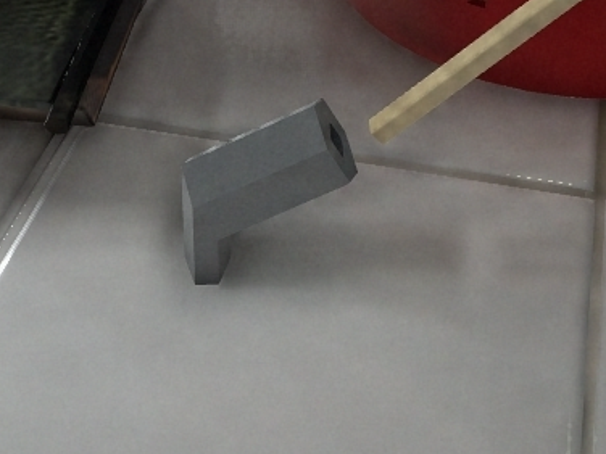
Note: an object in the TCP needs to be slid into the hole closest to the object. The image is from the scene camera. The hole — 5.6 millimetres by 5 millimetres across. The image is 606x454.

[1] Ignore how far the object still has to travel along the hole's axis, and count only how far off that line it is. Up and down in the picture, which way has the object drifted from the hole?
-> Down
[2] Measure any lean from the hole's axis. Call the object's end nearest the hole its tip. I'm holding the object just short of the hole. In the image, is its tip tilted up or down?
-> Down
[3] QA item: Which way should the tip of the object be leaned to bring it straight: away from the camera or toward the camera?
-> The tip should be leaned 9° toward the camera.
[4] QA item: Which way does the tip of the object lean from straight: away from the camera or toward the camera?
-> The tip leans 9° away from the camera.
